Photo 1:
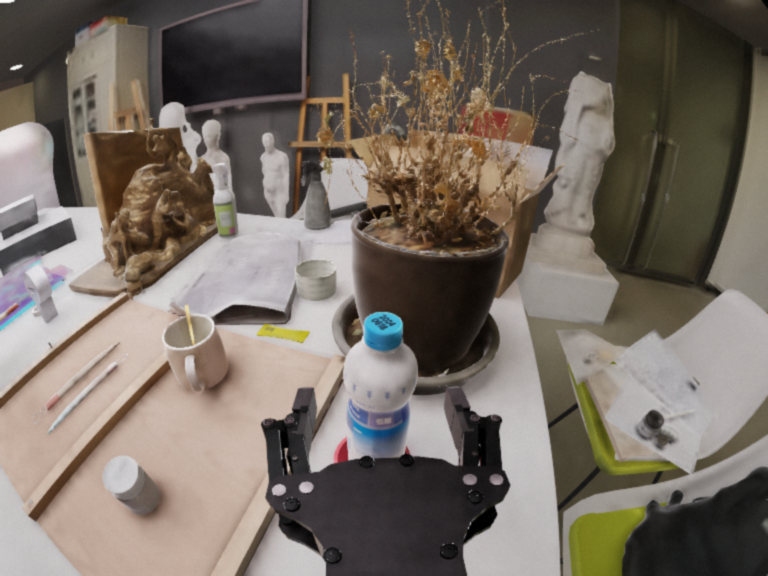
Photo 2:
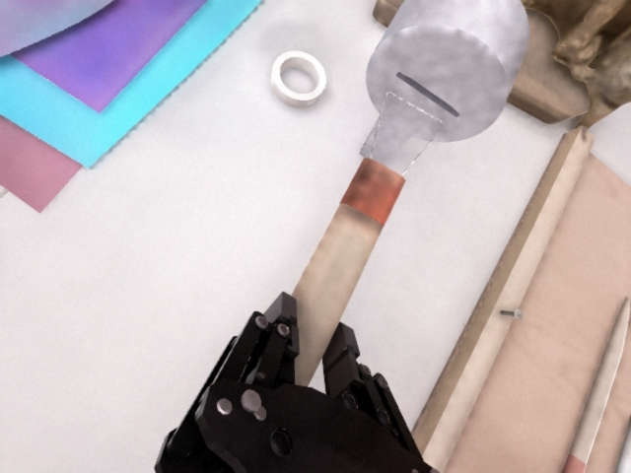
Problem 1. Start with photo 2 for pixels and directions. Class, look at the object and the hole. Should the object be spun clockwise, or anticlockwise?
clockwise
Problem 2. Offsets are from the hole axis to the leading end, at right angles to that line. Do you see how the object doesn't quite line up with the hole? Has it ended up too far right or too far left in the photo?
It's ended up too far left.
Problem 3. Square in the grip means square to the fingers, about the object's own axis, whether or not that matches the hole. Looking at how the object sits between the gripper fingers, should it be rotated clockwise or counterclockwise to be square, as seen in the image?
Clockwise
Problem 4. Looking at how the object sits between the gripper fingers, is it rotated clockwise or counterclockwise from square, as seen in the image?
Counterclockwise
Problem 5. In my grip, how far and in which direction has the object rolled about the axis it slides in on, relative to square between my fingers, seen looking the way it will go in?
17° counterclockwise
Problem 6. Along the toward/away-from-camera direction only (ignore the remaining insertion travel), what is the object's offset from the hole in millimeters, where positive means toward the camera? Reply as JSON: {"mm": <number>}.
{"mm": -9.4}
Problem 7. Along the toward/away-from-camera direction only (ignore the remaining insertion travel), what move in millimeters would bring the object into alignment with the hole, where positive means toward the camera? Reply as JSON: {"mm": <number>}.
{"mm": 9.4}
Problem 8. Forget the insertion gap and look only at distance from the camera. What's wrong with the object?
Too far from the camera.
